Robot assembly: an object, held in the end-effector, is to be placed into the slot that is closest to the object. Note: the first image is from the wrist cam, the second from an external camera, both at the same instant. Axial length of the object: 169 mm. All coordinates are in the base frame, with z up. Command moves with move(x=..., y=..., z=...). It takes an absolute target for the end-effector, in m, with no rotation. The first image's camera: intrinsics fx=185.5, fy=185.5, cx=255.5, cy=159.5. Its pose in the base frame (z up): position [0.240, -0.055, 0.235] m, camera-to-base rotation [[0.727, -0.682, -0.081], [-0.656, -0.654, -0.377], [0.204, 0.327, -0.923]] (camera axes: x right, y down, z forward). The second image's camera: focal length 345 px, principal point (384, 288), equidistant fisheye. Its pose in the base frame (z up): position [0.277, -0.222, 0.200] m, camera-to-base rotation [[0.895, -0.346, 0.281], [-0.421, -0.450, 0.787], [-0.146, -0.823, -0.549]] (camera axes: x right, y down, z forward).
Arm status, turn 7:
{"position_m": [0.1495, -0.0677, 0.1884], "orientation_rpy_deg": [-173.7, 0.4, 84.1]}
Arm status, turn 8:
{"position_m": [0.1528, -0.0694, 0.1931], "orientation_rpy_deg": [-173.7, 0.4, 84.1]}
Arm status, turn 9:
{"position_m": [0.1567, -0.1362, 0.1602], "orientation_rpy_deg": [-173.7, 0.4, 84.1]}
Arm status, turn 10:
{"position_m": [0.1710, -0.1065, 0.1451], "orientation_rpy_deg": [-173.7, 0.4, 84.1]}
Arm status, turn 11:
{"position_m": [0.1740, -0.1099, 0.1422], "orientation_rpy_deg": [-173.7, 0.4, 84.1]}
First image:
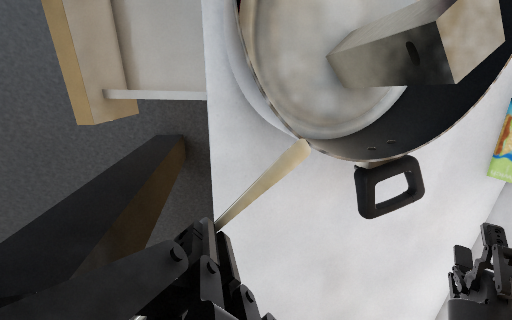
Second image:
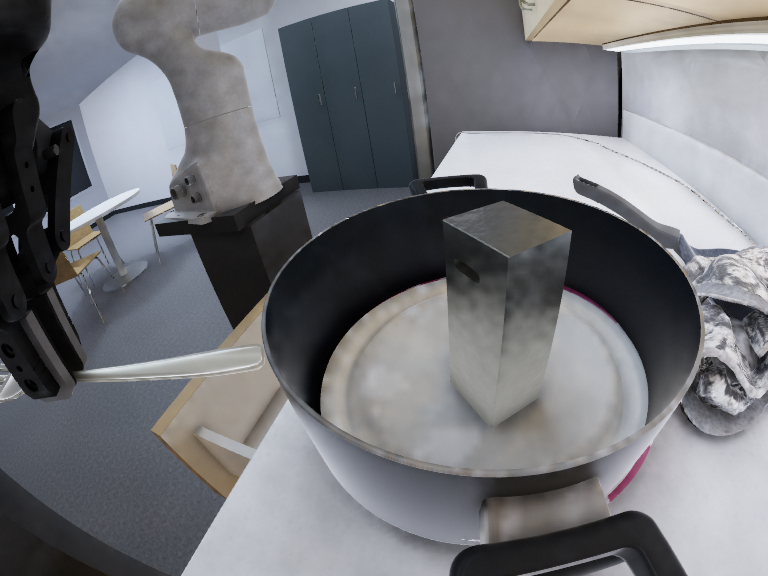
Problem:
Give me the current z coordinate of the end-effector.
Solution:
0.1422
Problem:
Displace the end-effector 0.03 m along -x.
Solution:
move(x=0.1440, y=-0.1099, z=0.1422)
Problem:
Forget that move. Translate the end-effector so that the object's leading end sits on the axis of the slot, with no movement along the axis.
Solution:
move(x=0.1740, y=-0.1121, z=0.1453)
